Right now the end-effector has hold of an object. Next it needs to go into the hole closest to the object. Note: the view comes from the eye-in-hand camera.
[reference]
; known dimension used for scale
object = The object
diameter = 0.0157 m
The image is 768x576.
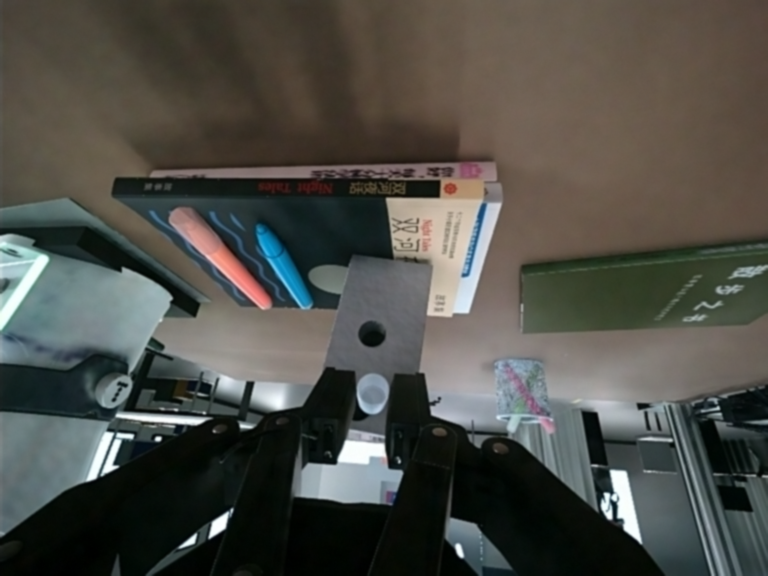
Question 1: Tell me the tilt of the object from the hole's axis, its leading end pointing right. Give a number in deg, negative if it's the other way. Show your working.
Leading end at (372, 399)
30 mm back along its center line: (373, 390)
If it were straight, that would be at (368, 389)
The difference has a component of 4.5 px right
At about 2.08 px/mm, that's 4.5 / 2.08 = 2.2 mm
Its rear end leans asin(2.2 / 30) = 4° that way, so its leading end points left
Final answer: -4
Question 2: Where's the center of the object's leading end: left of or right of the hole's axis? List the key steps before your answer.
Leading end at (372, 399), hole at (357, 404)
Gap along the axis ≈ 5.1 mm
Pushed straight in, it lands at (372, 400)
Its miss has a component of 15.1 px right
Scale that way ≈ 1.75 px/mm
Offset = 15.1 / 1.75 = 8.6 mm
Final answer: Right
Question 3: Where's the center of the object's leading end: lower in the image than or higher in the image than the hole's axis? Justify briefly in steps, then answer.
Leading end at (372, 399), hole at (357, 404)
Gap along the axis ≈ 5.1 mm
Pushed straight in, it lands at (372, 400)
Its miss has a component of 3.8 px up in the image
Scale that way ≈ 1.83 px/mm
Offset = 3.8 / 1.83 = 2.1 mm
Final answer: Higher
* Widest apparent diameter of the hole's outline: 32 px
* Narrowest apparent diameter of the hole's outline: 30 px
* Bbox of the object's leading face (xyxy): [358, 385, 386, 414]
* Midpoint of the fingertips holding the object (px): (374, 389)
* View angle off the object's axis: 8°
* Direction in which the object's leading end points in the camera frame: [-0.04, 0.44, 0.89]
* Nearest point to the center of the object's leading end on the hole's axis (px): (356, 403)
